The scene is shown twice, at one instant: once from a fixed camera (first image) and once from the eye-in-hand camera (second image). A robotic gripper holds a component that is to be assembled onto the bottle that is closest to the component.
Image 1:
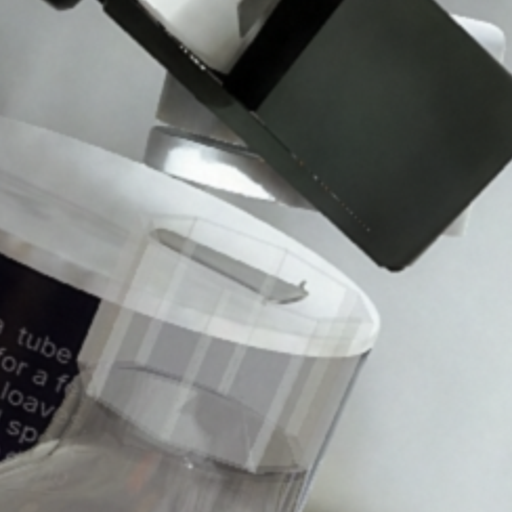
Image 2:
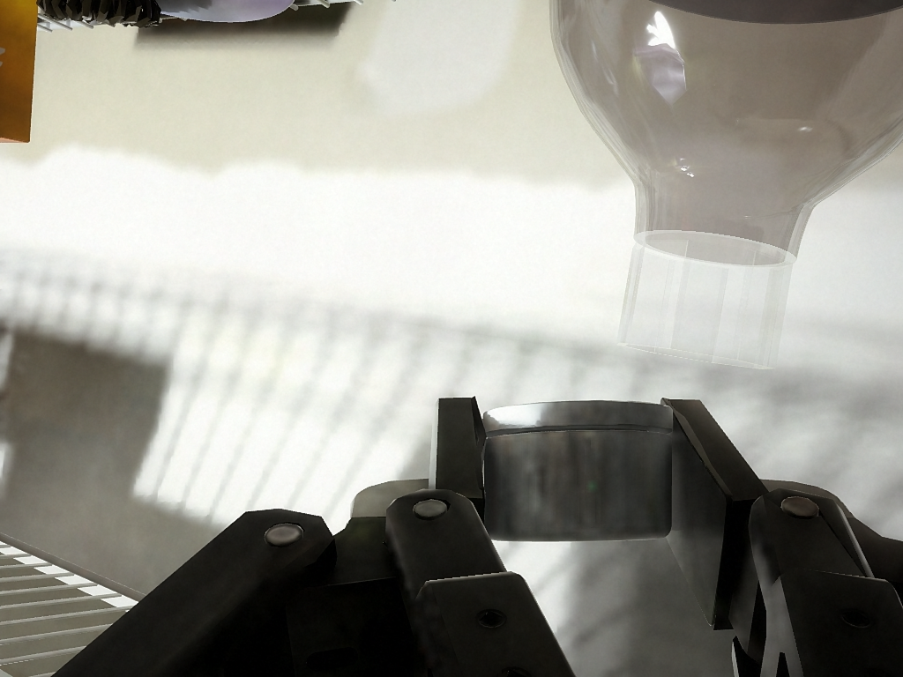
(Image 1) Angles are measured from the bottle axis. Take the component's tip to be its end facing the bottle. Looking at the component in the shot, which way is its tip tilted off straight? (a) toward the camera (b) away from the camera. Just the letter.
a

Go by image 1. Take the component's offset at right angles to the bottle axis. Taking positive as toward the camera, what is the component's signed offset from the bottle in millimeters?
+17.3 mm

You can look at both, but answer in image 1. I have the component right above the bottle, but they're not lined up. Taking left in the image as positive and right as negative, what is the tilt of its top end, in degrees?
10°
